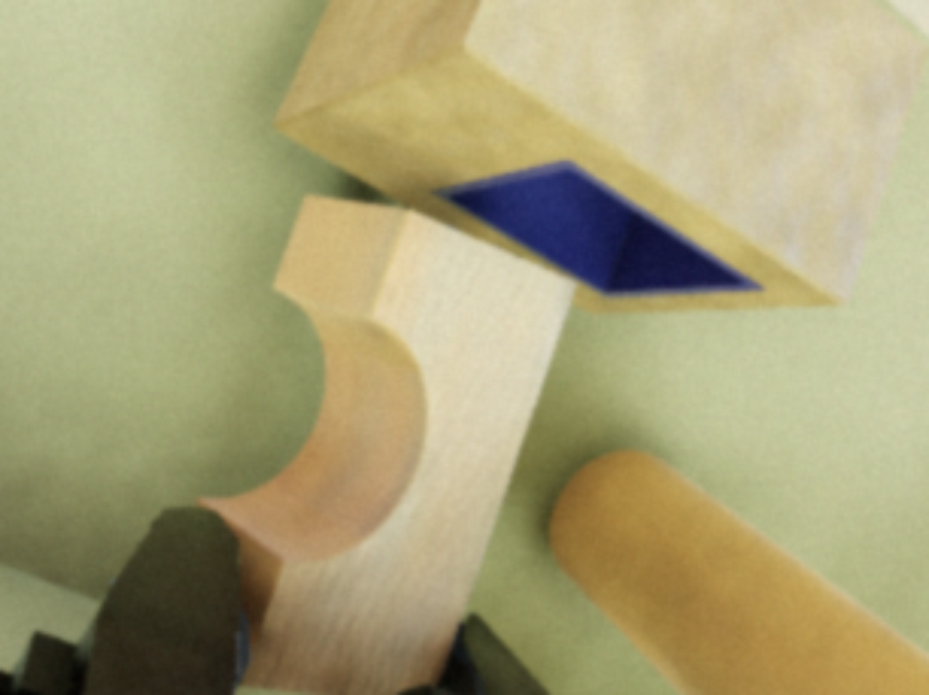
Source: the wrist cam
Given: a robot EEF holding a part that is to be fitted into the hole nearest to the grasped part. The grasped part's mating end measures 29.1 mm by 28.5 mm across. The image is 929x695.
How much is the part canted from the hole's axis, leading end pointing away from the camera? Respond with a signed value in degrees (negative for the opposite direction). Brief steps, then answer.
If it were straight, the part would be seen about 73° from end-on
It's seen about 84° from end-on
Its back end leans 84 - 73 = 11° away from the camera, so its leading end points towards the camera
Answer: -11

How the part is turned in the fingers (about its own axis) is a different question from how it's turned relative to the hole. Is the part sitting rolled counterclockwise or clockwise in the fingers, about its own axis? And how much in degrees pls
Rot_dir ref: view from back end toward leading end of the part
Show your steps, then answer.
Across its leading end, its midline runs from [352, 200] to [516, 270]
Square in the fingers, that would run from [342, 199] to [529, 272]
So it's rolled about 15° clockwise
Answer: 15 degrees clockwise

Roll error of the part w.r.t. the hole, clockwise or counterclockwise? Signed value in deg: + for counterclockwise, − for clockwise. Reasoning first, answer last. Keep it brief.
Across its leading end, its midline runs from [352, 200] to [516, 270]
Matched to the hole, that would run from [347, 199] to [523, 271]
So it's rolled about 7° clockwise
Answer: -7

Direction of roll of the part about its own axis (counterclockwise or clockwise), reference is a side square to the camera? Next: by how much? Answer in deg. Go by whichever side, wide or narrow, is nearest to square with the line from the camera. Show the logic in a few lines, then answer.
Across its leading end, its midline runs from [352, 200] to [516, 270]
Square to the camera, that would run from [339, 202] to [537, 271]
So it's rolled about 32° clockwise
Answer: 32 degrees clockwise

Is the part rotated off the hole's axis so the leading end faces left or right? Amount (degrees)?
3 degrees left

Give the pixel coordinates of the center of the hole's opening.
[590, 238]

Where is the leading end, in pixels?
[438, 236]

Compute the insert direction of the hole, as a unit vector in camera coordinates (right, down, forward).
[0.36, -0.90, 0.23]

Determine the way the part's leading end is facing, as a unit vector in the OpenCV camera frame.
[0.33, -0.94, 0.04]

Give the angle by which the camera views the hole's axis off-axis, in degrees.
71

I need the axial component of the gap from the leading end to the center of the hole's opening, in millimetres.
7.6

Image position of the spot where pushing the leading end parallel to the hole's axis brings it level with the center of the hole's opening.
[458, 188]
